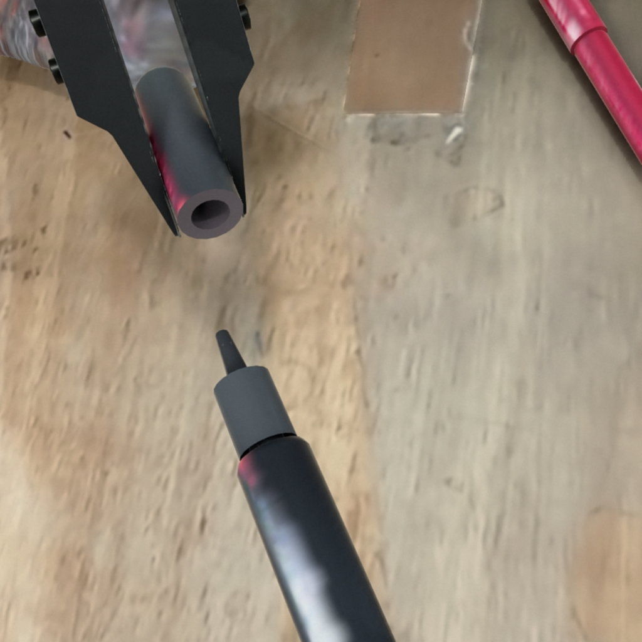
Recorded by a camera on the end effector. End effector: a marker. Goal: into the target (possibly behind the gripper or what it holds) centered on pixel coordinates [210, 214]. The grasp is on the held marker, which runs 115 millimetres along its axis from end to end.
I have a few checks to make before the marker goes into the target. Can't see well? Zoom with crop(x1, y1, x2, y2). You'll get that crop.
crop(0, 60, 380, 440)
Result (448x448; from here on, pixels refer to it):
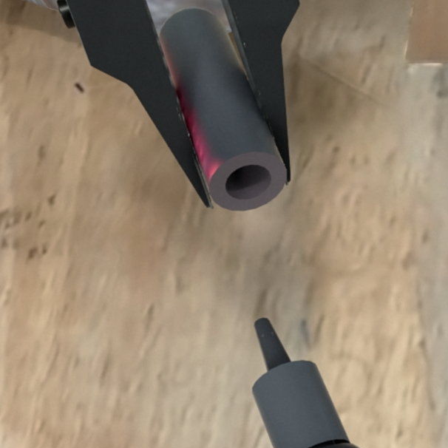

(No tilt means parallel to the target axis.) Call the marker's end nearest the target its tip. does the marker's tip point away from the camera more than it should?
no

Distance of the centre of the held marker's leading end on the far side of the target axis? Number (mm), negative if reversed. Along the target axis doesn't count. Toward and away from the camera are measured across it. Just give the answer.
2.6

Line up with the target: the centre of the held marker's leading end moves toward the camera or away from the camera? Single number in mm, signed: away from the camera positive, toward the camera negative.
-2.6

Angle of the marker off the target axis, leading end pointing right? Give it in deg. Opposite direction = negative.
-2

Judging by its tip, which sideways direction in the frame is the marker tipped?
Left

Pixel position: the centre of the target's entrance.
x=248, y=182

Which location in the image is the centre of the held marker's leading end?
x=260, y=321

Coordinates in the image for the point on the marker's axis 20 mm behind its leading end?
x=301, y=418

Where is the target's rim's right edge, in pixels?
x=270, y=174

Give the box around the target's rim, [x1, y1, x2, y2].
[225, 164, 271, 199]

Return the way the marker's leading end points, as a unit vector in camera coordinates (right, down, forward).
[-0.39, -0.79, 0.47]

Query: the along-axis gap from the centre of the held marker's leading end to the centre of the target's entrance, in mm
29.7 mm

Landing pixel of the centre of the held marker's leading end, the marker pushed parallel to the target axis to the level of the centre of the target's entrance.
x=219, y=202

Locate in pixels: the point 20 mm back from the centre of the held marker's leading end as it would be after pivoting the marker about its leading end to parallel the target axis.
x=294, y=417
